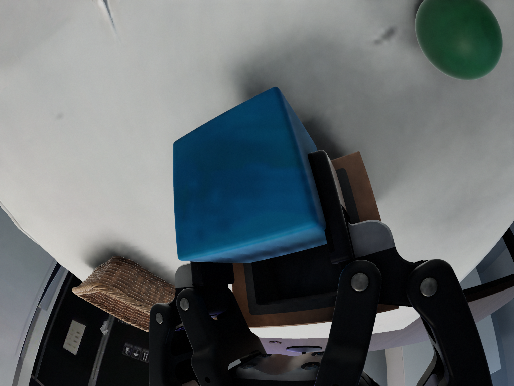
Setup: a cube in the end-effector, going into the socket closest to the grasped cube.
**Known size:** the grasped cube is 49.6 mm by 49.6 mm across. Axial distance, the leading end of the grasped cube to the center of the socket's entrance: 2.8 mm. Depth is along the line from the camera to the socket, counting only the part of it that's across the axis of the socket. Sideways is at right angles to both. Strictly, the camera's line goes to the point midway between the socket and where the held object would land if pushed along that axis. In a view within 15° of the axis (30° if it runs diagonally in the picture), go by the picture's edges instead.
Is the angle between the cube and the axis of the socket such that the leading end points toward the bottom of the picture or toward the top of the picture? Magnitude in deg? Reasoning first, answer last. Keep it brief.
Leading end at (282, 204)
30 mm back along its center line: (253, 188)
If it were straight, that would be at (253, 185)
The difference has a component of 2.0 px toward the bottom of the picture
At about 2.56 px/mm, that's 2.0 / 2.56 = 0.8 mm
Its tail end leans asin(0.8 / 30) = 2° that way, so its leading end points toward the top of the picture
So: 2 degrees up

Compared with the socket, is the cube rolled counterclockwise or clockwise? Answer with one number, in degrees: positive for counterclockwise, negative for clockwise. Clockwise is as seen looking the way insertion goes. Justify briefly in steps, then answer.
Across its leading end, its midline runs from (273, 161) to (293, 253)
Matched to the socket, that would run from (274, 161) to (291, 253)
So it's rolled about 2° counterclockwise
So: 2

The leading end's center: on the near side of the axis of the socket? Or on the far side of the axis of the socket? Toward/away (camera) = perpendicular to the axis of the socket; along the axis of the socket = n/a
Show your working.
Leading end at (282, 204), socket at (297, 245)
Gap along the axis ≈ 2.8 mm
Pushed straight in, it lands at (285, 205)
Its miss has a component of 28.7 px to the far side
Scale that way ≈ 1.86 px/mm
Offset = 28.7 / 1.86 = 15.4 mm
So: far side

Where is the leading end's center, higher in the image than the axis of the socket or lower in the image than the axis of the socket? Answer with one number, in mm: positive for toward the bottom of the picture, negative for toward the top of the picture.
-15.0
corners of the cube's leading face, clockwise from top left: (235, 177), (315, 144), (343, 239), (248, 263)
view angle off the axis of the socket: 20 degrees
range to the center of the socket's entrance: 11.5 cm
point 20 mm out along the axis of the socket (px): (281, 241)
